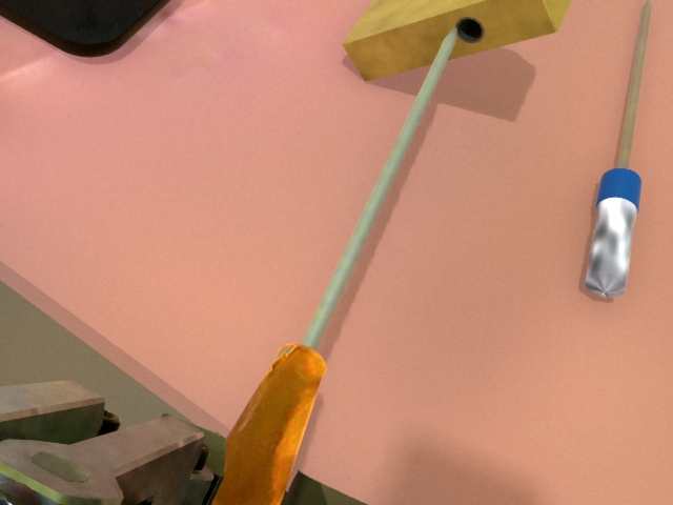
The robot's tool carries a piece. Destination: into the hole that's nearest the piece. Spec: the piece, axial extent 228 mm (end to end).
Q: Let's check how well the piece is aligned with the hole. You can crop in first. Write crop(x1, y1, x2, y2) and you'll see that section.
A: crop(400, 0, 510, 110)
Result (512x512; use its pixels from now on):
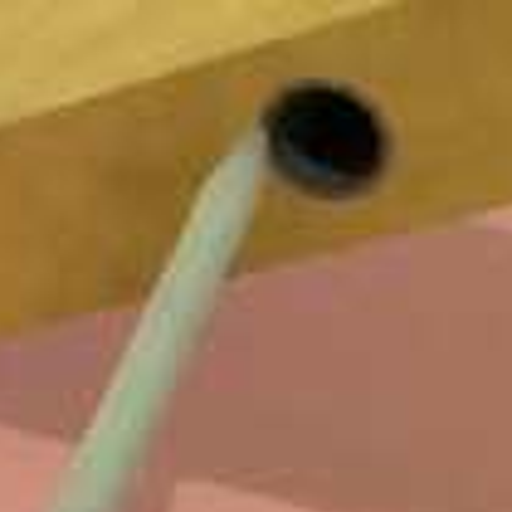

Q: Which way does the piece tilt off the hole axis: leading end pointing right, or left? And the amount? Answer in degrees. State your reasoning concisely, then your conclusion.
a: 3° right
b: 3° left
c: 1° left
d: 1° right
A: Leading end at x=257, y=137
30 mm back along its center line: x=144, y=382
If it were straight, that would be at x=116, y=380
The difference has a component of 25.1 px right
At about 14.15 px/mm, that's 25.1 / 14.15 = 1.8 mm
Its back end leans asin(1.8 / 30) = 3° that way, so its leading end points left
So: b

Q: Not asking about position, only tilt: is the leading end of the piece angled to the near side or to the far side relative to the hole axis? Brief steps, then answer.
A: If it were straight, the piece would be seen about 39° from end-on
It's seen about 37° from end-on
Its back end leans 39 - 37 = 2° to the near side, so its leading end points to the far side
So: far side

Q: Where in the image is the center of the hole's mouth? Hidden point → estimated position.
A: x=325, y=140

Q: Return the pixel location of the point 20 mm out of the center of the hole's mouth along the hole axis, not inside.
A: x=236, y=297

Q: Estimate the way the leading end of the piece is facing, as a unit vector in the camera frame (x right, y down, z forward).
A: [0.36, -0.75, 0.56]

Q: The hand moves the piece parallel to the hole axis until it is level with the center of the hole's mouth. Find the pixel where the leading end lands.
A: x=273, y=111
